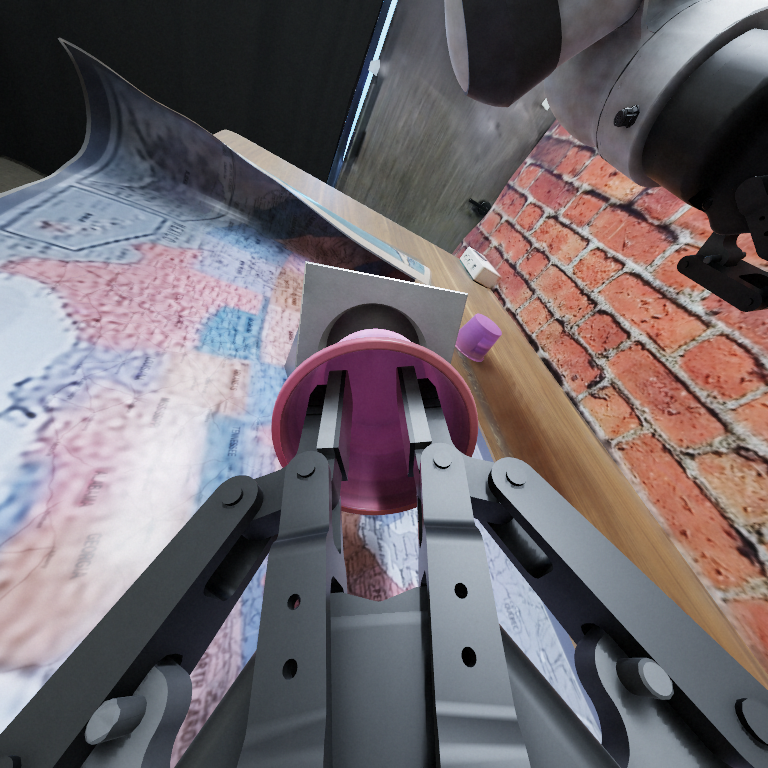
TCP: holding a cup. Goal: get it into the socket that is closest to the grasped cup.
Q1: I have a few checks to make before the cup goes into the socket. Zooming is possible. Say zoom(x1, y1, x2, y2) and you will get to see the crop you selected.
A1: zoom(260, 290, 490, 520)
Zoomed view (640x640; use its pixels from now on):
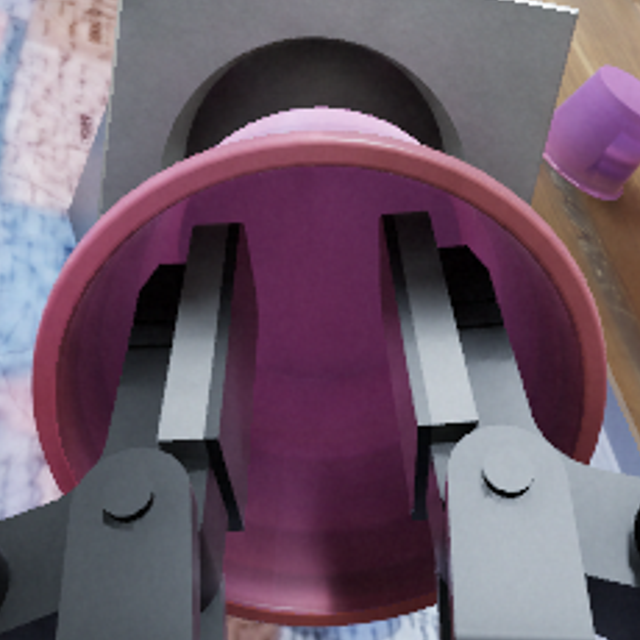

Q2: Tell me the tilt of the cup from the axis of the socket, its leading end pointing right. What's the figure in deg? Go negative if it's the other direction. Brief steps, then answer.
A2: Leading end at [320, 255]
50 mm back along its center line: [323, 405]
If it were straight, that would be at [321, 361]
The difference has a component of 1.0 px right
At about 7.89 px/mm, that's 1.0 / 7.89 = 0.1 mm
Its tail end leans asin(0.1 / 50) = 0° that way
Answer: 0

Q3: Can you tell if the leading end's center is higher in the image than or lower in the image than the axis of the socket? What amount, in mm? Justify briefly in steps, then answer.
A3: Leading end at [320, 255], socket at [314, 198]
Gap along the axis ≈ 21.8 mm
Pushed straight in, it lands at [320, 228]
Its miss has a component of 30.1 px down in the image
Scale that way ≈ 4.57 px/mm
Offset = 30.1 / 4.57 = 6.6 mm
Answer: Lower, 6.6 mm

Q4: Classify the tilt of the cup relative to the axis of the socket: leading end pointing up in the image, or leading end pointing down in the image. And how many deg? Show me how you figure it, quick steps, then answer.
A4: Leading end at [320, 255]
50 mm back along its center line: [323, 405]
If it were straight, that would be at [321, 361]
The difference has a component of 45.1 px down in the image
At about 7.24 px/mm, that's 45.1 / 7.24 = 6.2 mm
Its tail end leans asin(6.2 / 50) = 7° that way, so its leading end points up in the image
Answer: Up, 7°
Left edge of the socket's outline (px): [159, 199]
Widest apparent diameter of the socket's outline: 310 px
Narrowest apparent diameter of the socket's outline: 303 px
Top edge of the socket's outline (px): [313, 36]
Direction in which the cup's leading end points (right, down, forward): [-0.03, -0.39, 0.92]
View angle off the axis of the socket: 11°
